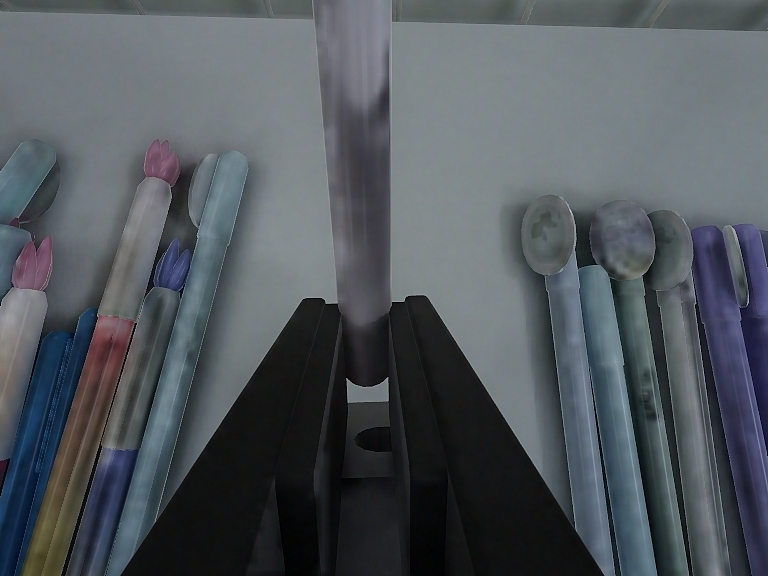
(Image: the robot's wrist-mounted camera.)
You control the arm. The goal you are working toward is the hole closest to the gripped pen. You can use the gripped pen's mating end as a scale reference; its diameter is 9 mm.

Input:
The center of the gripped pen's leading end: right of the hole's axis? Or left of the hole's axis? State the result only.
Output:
left

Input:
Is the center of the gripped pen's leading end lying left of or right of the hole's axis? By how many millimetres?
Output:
left, 2.5 mm

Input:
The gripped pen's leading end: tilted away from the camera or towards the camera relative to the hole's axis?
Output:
away

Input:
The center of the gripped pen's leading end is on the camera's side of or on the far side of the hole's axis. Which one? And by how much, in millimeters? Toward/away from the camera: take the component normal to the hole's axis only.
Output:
far side, 4.7 mm
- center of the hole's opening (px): (383, 438)
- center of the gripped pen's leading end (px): (367, 373)
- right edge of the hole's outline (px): (412, 437)
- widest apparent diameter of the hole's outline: 59 px
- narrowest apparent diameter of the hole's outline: 25 px
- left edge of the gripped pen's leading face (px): (343, 374)
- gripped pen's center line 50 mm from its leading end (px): (354, 64)
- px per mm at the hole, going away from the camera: 2.5
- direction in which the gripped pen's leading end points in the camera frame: [0.01, 0.88, 0.48]
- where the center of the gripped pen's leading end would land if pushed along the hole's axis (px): (369, 427)
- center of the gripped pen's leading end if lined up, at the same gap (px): (381, 380)
